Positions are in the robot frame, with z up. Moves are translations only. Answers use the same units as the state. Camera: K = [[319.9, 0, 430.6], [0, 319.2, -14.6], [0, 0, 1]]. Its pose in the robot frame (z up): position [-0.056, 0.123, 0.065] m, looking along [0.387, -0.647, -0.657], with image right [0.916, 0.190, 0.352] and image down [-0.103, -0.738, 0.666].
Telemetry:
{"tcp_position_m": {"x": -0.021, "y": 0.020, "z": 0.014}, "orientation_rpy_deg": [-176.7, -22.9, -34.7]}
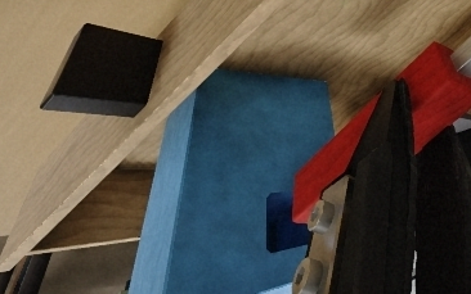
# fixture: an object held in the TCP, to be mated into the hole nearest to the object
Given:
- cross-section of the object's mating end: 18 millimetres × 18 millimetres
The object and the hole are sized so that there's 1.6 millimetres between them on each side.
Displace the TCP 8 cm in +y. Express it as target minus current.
{"x": 0.000, "y": 0.080, "z": 0.000}

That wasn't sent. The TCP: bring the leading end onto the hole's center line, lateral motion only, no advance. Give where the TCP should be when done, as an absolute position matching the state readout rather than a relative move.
{"x": -0.018, "y": 0.018, "z": 0.012}
